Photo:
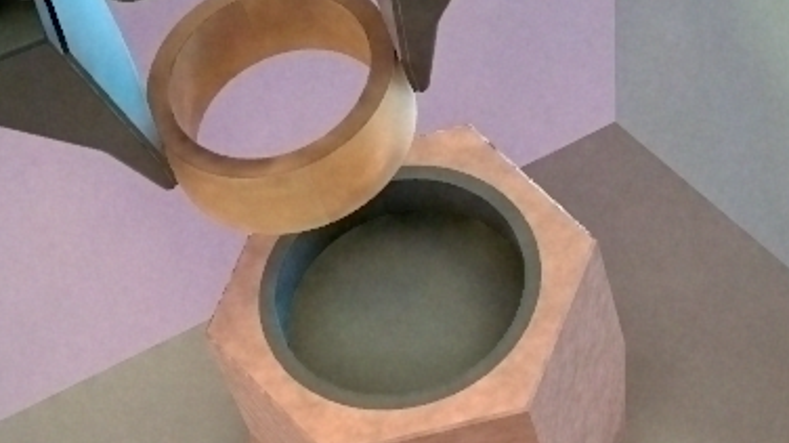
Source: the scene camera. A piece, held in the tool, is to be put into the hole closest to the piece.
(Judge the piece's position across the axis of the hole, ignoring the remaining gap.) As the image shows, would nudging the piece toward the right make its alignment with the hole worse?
No

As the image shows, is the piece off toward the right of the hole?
No

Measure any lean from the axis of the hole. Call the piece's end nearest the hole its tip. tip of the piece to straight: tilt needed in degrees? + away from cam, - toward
+2°

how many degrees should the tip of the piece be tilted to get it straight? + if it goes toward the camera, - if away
-2°

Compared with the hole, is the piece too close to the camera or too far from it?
Too far
